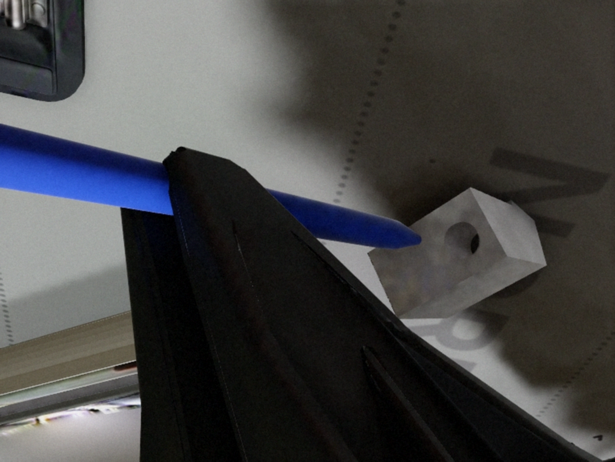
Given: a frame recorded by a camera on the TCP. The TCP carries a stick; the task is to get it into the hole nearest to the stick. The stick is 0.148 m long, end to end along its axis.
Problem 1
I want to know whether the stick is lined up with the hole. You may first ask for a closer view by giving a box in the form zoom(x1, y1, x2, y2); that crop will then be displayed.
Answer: zoom(330, 130, 500, 300)
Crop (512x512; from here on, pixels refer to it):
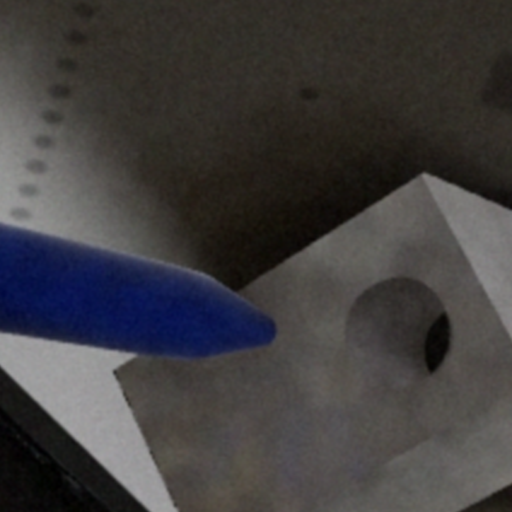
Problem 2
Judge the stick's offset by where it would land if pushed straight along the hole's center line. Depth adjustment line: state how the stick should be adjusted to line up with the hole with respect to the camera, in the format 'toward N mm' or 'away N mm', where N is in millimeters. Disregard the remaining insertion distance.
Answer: toward 7.5 mm
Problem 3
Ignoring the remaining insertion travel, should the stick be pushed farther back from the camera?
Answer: No.
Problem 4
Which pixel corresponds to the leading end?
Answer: (269, 331)
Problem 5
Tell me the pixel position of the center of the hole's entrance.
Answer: (396, 332)
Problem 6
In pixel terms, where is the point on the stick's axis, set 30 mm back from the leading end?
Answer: (52, 289)
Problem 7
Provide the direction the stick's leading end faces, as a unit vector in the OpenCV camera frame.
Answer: [0.59, 0.10, 0.80]
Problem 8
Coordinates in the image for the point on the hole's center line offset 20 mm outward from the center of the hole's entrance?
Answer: (278, 303)
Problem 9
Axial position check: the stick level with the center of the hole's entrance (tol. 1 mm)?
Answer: No
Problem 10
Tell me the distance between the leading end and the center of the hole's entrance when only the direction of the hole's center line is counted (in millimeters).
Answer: 5.1 mm
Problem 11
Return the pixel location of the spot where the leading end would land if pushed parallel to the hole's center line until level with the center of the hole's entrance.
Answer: (298, 338)
